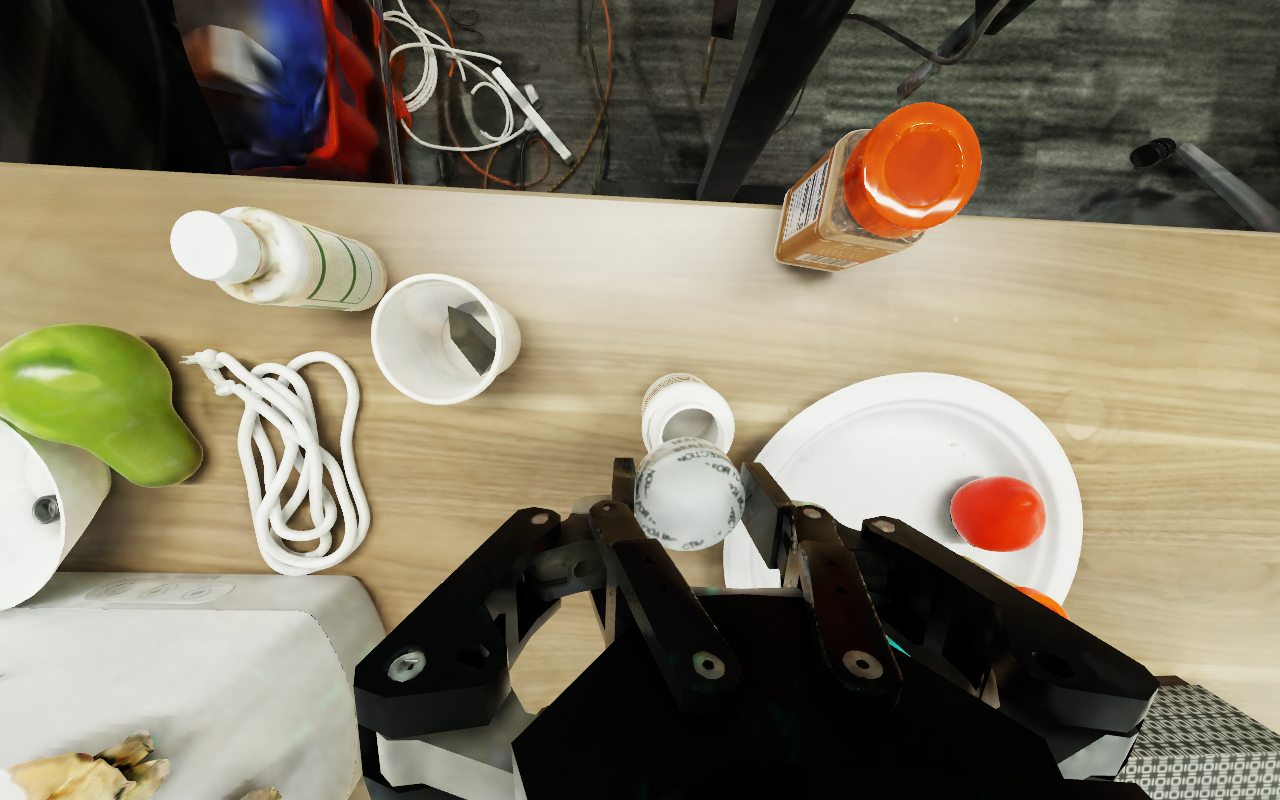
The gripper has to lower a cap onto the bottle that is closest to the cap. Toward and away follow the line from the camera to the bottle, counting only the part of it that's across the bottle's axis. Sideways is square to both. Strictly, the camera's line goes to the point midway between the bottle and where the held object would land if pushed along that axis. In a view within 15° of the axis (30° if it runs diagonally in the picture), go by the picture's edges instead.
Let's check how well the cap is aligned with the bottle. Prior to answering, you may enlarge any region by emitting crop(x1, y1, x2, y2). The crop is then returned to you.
crop(570, 380, 780, 590)
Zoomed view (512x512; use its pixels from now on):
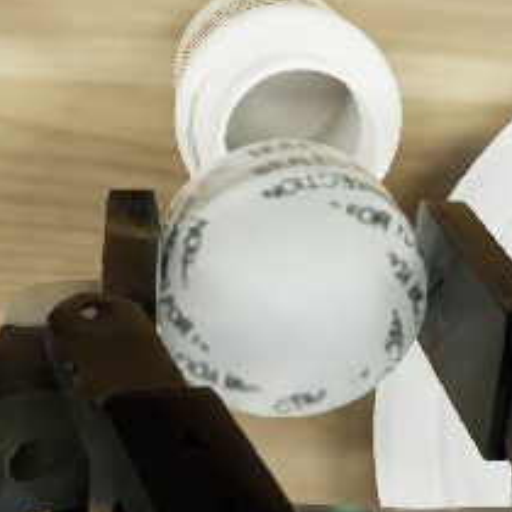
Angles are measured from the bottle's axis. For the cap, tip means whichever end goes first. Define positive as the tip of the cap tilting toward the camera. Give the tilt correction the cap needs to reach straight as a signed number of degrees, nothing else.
-8.1
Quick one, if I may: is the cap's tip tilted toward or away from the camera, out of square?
Toward
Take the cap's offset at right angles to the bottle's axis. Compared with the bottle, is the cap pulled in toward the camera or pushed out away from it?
Pushed out
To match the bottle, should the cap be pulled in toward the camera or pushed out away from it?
Pulled in
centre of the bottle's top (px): [300, 144]
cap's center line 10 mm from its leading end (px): [289, 281]
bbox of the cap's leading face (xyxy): [156, 137, 398, 359]
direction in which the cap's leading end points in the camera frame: [-0.07, -0.27, 0.96]
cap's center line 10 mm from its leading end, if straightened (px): [284, 273]
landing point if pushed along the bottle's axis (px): [262, 196]
